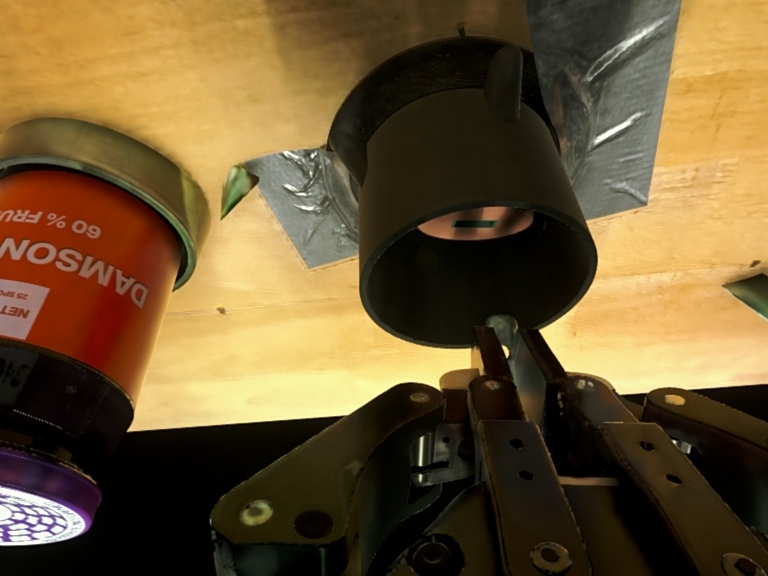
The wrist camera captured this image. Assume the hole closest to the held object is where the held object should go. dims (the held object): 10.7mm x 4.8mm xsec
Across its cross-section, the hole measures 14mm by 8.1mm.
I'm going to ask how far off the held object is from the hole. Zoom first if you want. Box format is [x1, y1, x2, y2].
[400, 180, 590, 370]
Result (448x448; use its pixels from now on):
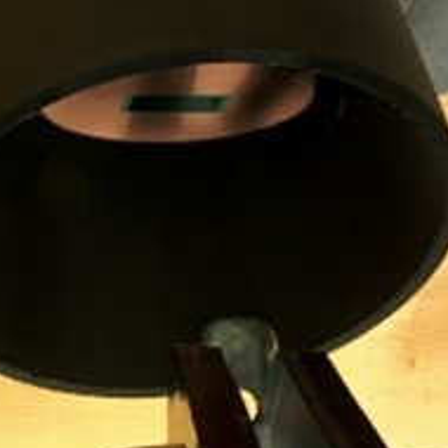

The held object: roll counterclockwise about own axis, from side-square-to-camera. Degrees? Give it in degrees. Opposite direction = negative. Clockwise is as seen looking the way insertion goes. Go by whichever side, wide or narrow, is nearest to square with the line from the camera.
13

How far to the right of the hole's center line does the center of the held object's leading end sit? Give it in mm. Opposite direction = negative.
8.3

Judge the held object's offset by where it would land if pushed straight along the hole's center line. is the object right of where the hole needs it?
yes

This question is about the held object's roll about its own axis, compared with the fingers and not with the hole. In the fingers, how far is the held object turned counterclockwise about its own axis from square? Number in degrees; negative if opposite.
24

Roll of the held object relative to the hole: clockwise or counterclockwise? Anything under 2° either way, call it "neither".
counterclockwise

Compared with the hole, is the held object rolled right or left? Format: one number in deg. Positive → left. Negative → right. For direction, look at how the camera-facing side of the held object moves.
25

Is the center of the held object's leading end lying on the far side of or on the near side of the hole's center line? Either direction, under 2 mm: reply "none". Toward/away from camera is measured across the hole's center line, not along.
near side

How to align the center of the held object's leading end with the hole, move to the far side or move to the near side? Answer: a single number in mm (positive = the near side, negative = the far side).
-3.1

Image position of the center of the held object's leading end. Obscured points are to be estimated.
[237, 319]

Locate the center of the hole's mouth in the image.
[174, 104]

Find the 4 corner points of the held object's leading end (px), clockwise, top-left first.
[202, 318], [265, 315], [272, 320], [211, 323]

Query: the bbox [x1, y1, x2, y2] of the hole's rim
[126, 95, 225, 112]

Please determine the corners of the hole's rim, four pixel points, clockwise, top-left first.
[132, 95], [225, 95], [214, 112], [126, 111]

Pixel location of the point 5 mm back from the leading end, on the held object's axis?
[238, 353]

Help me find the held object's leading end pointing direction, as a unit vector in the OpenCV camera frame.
[0.02, -0.98, 0.20]

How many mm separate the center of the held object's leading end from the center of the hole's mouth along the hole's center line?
34.2 mm

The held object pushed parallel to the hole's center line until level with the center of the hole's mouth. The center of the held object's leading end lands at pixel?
[229, 94]
